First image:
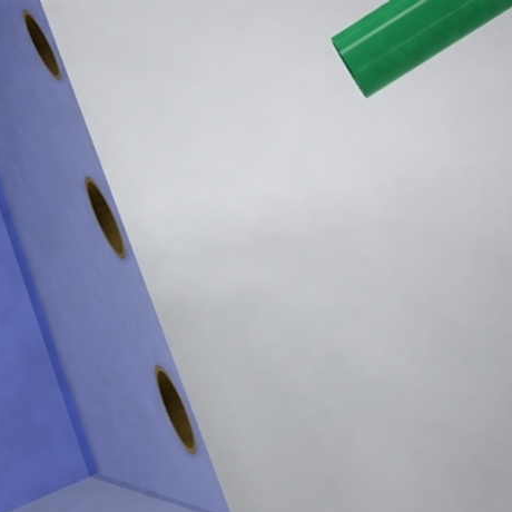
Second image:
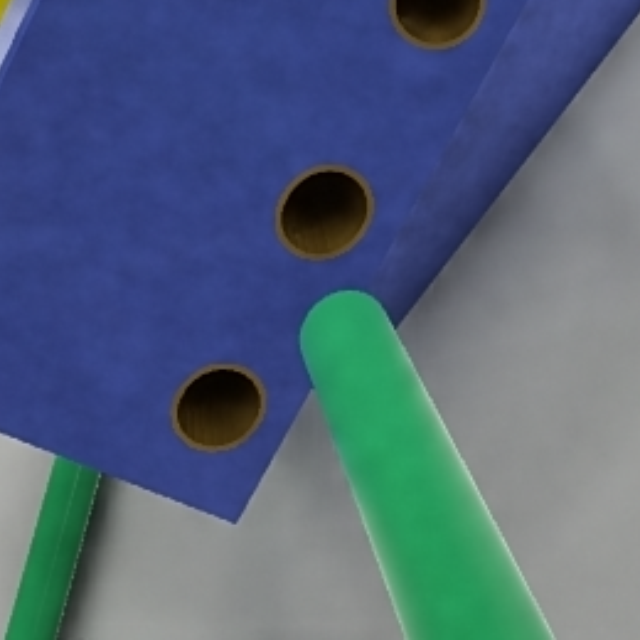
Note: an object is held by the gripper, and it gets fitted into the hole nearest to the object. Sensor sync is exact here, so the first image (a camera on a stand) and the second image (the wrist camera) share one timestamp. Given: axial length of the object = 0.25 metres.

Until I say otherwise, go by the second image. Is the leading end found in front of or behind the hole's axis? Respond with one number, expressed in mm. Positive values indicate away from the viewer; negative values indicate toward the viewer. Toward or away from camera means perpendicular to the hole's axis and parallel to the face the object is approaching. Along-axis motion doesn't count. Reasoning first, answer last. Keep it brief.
The second image: leading end at (344, 334), hole at (324, 212)
The first image: leading end at (348, 68), hole at (105, 217)
Let g be the gap along the axis, d the offset away from the second image's camera, and s the offset to the right in the second image
s ≈ -0.8 mm
In the second image it looks 11.1 mm out along the axis: 0.41 g + 0.91 d = 11.1
In the first image it looks 34.1 mm out along the axis: 0.98 g + 0.05 d + 0.2 s = 34.1
Solving: g = 35.1 mm, d = -3.6 mm
Final answer: -3.6

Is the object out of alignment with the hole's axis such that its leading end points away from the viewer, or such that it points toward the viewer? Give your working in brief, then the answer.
If it were straight, the object would be seen about 29° from end-on
It's seen about 24° from end-on
Its back end leans 29 - 24 = 5° toward the viewer, so its leading end points away from the viewer
Final answer: Away

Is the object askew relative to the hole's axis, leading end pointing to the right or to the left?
Left
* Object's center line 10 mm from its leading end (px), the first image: (422, 23)
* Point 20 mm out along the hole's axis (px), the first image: (247, 149)
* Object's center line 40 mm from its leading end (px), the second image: (434, 558)
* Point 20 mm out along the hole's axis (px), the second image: (343, 293)
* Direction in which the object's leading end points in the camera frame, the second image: [-0.11, -0.21, 0.97]
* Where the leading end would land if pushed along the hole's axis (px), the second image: (310, 183)
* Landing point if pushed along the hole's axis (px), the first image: (90, 193)
